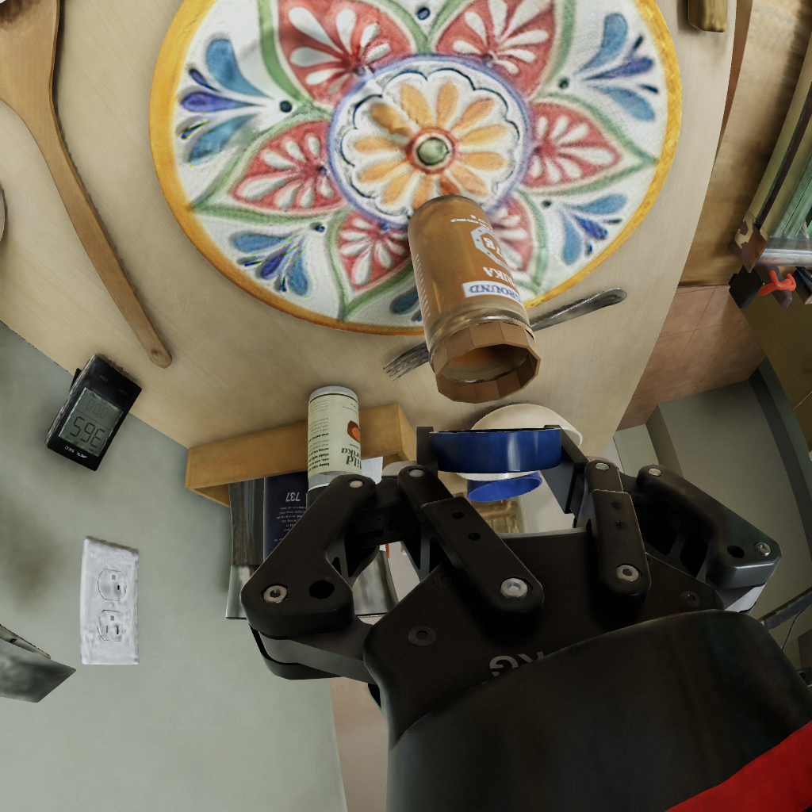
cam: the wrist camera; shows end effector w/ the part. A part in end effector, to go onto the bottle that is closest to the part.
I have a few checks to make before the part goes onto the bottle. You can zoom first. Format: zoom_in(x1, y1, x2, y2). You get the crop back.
zoom_in(360, 310, 560, 510)
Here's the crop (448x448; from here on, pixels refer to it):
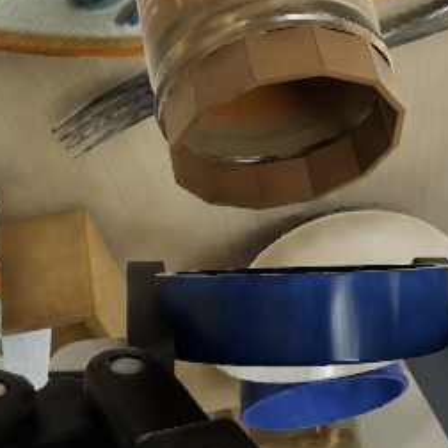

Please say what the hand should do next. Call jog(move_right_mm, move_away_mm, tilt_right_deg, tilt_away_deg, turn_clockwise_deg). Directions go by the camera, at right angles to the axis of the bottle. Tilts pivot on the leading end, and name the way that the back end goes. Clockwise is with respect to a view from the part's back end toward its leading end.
jog(2.5, -0.1, 11, -25, 0)
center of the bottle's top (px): (289, 148)
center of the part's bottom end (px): (303, 269)
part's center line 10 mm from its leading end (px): (304, 328)
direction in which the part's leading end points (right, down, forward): [-0.03, -1.00, 0.04]
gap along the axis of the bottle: 23.9 mm
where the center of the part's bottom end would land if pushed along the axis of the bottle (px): (276, 152)
